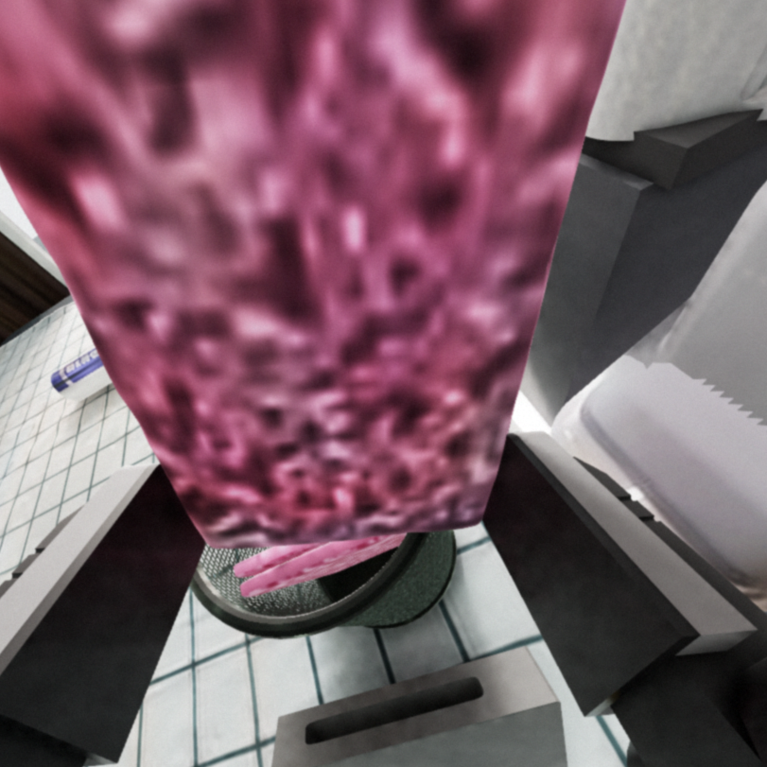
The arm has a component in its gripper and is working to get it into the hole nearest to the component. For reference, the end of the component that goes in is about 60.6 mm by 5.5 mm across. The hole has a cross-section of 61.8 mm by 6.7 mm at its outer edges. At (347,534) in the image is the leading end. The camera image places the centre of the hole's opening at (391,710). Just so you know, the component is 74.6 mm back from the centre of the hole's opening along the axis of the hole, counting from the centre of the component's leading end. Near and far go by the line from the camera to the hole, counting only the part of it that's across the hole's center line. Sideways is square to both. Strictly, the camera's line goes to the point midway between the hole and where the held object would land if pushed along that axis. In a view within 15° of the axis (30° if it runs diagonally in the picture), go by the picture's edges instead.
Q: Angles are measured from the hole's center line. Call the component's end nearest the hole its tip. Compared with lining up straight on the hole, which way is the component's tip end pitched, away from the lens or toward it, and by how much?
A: Away from the lens, 16°
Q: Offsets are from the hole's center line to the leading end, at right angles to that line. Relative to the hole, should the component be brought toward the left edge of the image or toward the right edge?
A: It should be brought toward the left edge.
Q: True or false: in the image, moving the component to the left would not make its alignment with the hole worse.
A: True
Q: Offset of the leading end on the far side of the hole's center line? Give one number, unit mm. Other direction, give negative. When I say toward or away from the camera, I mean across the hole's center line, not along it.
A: -6.3
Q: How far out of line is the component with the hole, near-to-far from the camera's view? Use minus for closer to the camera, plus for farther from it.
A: -6.3 mm
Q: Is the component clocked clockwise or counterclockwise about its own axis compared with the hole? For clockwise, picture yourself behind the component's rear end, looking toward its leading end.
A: clockwise
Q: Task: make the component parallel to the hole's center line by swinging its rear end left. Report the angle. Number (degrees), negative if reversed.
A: 10
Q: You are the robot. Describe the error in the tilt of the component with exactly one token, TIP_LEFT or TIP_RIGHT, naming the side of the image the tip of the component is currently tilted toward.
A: TIP_LEFT
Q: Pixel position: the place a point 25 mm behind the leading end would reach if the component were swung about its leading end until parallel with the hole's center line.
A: (301,433)
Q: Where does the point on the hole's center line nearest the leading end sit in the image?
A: (299,543)
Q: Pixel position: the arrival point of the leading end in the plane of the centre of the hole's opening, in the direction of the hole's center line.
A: (427,711)
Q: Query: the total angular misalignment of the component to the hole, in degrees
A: 19
